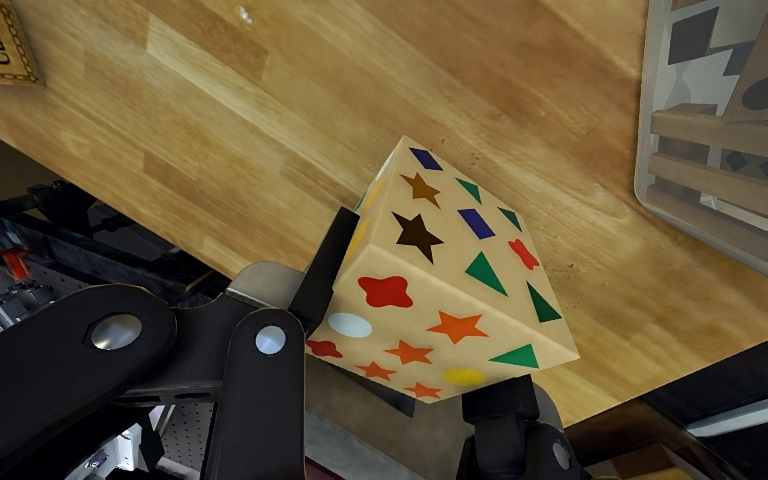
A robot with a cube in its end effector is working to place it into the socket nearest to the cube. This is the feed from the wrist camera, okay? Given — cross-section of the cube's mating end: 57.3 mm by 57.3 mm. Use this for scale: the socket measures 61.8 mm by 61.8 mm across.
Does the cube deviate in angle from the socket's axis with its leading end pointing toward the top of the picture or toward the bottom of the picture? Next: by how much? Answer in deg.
3 degrees up

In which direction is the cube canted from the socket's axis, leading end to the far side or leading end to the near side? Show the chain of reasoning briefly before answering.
If it were straight, the cube would be seen about 51° from end-on
It's seen about 39° from end-on
Its back end leans 51 - 39 = 12° to the near side, so its leading end points to the far side
=> far side

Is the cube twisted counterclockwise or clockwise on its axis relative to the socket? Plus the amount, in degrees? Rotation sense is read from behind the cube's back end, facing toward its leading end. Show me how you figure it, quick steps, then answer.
Across its leading end, its midline runs from [317, 279] to [430, 334]
Matched to the socket, that would run from [322, 271] to [429, 343]
So it's rolled about 9° counterclockwise
=> 9 degrees counterclockwise

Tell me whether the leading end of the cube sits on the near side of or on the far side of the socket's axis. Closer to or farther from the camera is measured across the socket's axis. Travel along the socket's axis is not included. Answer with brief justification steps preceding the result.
Leading end at [377, 308], socket at [370, 323]
Gap along the axis ≈ 19.0 mm
Pushed straight in, it lands at [354, 331]
Its miss has a component of 17.6 px to the near side
Scale that way ≈ 1.51 px/mm
Offset = 17.6 / 1.51 = 11.7 mm
=> near side
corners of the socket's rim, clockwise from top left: [341, 256], [422, 315], [414, 420], [285, 337]
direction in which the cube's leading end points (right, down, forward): [-0.50, 0.59, 0.63]
